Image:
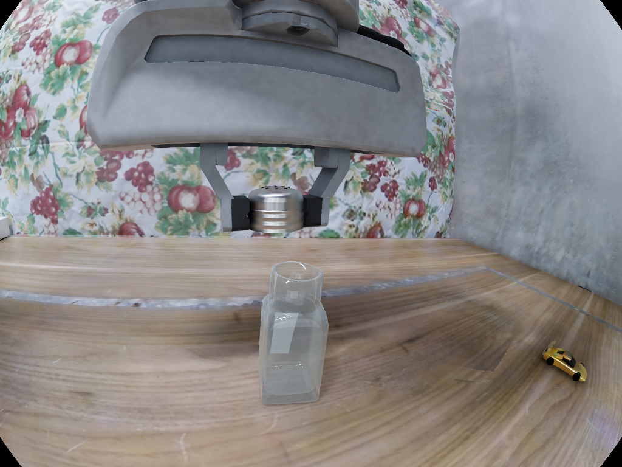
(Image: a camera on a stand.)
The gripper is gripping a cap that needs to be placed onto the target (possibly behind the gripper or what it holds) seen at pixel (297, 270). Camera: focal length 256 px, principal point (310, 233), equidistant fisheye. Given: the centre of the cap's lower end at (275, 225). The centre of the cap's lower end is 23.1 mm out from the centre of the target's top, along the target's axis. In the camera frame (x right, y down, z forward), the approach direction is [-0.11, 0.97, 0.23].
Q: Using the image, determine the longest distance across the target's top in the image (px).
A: 53 px
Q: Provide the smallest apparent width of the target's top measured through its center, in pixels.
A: 20 px
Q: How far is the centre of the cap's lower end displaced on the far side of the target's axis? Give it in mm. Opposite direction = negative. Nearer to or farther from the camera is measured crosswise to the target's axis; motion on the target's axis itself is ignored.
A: 8
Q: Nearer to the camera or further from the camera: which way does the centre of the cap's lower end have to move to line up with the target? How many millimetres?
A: Nearer, 8 mm
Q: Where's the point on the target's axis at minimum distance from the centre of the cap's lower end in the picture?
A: (301, 231)
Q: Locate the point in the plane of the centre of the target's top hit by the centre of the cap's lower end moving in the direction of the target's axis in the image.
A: (272, 263)
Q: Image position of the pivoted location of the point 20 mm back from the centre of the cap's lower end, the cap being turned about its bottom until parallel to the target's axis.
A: (278, 190)
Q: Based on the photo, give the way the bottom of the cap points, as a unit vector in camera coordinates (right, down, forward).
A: [-0.03, 0.96, 0.26]
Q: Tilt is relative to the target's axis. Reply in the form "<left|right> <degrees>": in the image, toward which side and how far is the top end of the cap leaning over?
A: left 4
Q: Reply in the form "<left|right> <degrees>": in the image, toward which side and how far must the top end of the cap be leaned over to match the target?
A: right 4
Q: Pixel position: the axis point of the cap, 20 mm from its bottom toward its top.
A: (275, 190)
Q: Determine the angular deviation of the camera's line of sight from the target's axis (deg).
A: 68°
